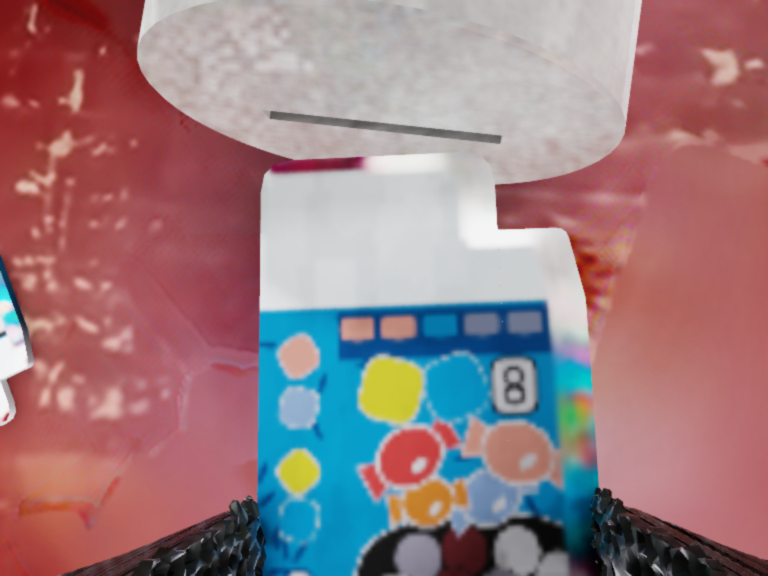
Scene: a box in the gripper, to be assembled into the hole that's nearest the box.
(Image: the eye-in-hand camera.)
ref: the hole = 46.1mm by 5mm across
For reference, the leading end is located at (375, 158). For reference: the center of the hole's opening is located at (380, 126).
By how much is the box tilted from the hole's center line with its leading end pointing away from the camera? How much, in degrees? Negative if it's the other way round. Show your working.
If it were straight, the box would be seen about 75° from end-on
It's seen about 70° from end-on
Its back end leans 75 - 70 = 5° towards the camera, so its leading end points away from the camera
Answer: 5
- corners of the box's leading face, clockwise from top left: (270, 161), (481, 149), (480, 155), (274, 166)
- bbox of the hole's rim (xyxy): [261, 109, 502, 144]
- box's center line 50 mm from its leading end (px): (381, 425)
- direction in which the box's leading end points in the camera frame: [-0.02, -0.99, 0.13]
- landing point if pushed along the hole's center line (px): (379, 126)
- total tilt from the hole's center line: 11 degrees
